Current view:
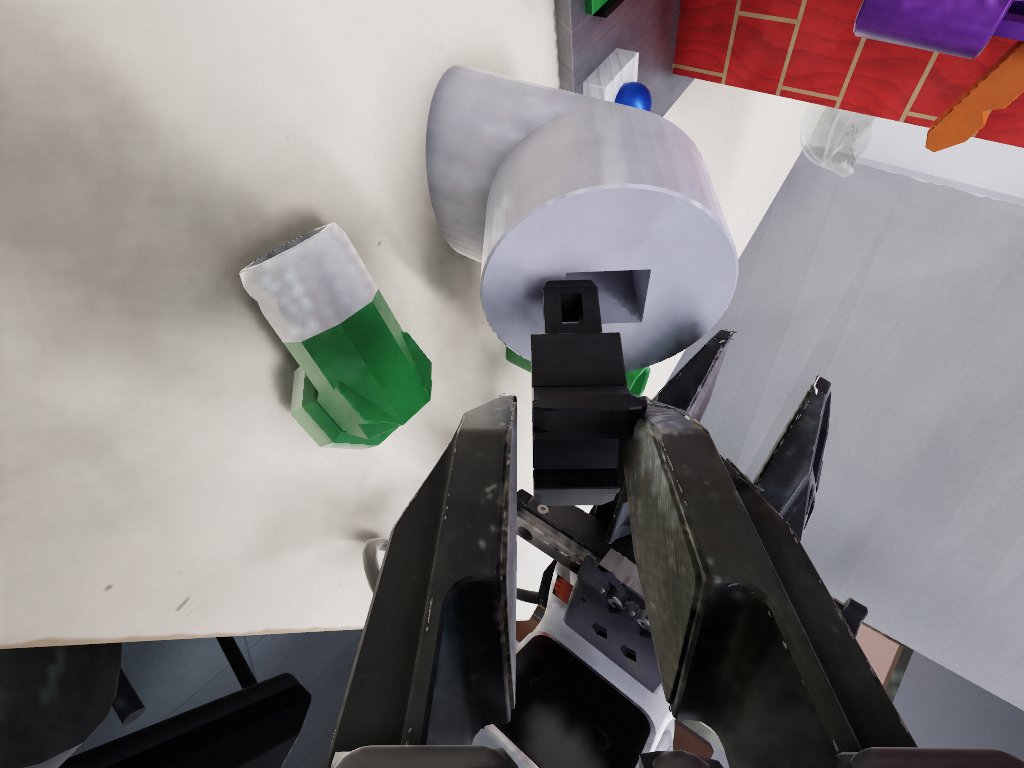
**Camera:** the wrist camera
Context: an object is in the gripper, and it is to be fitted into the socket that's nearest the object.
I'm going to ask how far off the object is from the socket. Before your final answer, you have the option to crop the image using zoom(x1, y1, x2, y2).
zoom(380, 180, 740, 540)
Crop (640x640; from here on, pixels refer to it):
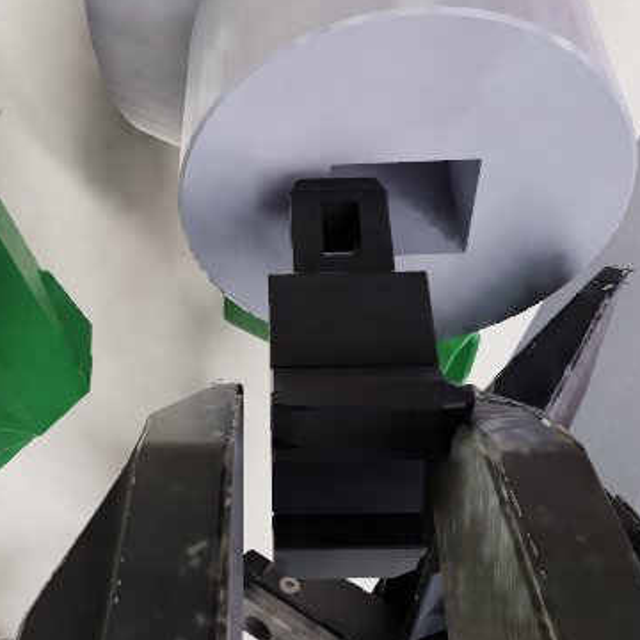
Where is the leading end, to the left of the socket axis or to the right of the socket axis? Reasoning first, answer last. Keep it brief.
Leading end at (335, 198), socket at (400, 211)
Gap along the axis ≈ 1.7 mm
Pushed straight in, it lands at (334, 189)
Its miss has a component of 64.3 px to the left
Scale that way ≈ 7.59 px/mm
Offset = 64.3 / 7.59 = 8.5 mm
Answer: Left
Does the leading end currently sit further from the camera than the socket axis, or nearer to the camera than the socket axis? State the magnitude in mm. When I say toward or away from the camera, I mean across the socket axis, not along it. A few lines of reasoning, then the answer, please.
Leading end at (335, 198), socket at (400, 211)
Gap along the axis ≈ 1.7 mm
Pushed straight in, it lands at (334, 189)
Its miss has a component of 29.2 px nearer to the camera
Scale that way ≈ 5.51 px/mm
Offset = 29.2 / 5.51 = 5.3 mm
Answer: 5.3 mm nearer
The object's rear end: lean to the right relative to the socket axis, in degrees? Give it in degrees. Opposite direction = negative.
0
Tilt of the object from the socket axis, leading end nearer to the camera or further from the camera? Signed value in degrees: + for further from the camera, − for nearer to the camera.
-5
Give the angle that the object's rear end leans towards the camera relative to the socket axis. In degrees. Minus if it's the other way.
-5
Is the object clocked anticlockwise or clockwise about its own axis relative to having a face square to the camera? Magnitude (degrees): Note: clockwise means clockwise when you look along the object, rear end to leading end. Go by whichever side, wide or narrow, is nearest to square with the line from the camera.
6° clockwise
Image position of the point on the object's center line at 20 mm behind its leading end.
(344, 324)
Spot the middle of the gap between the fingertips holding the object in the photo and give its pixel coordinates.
(345, 367)
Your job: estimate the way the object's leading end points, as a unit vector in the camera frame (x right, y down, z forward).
[0.00, -0.85, 0.53]
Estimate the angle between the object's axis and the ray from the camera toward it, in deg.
48
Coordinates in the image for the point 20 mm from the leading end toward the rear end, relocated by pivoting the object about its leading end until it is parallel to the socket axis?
(341, 315)
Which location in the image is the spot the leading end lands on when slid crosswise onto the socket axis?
(402, 219)
